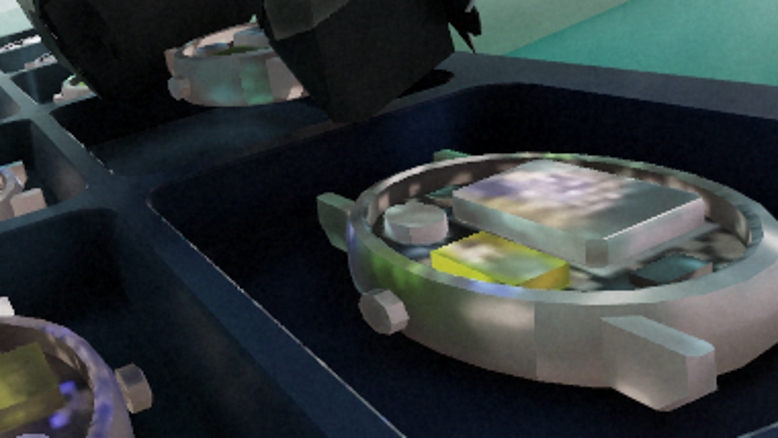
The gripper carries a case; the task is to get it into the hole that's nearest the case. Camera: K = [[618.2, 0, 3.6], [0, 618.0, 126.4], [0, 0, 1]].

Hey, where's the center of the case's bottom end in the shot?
(273, 81)
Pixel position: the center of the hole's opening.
(214, 96)
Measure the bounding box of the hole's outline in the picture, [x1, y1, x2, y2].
[45, 44, 470, 182]
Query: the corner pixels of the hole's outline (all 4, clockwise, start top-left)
(45, 110), (269, 44), (470, 75), (124, 182)
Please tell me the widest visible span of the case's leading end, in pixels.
199
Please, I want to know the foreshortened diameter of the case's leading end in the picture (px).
44
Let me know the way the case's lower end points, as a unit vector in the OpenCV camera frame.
[0.26, 0.94, 0.22]
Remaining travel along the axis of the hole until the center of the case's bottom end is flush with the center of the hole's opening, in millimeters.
2.6 mm
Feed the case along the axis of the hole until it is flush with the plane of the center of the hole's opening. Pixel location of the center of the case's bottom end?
(275, 93)
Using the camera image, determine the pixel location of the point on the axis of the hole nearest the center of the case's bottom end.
(212, 85)
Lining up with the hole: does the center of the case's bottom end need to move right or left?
left
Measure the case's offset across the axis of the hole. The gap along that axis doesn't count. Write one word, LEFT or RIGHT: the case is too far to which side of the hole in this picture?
RIGHT
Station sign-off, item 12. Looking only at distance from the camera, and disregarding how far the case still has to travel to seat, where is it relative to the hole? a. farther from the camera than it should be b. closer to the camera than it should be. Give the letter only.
b
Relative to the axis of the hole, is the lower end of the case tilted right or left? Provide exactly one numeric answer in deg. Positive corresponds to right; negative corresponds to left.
1
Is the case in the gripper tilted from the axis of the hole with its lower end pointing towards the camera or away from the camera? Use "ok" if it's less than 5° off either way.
ok
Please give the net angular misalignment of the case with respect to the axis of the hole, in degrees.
1
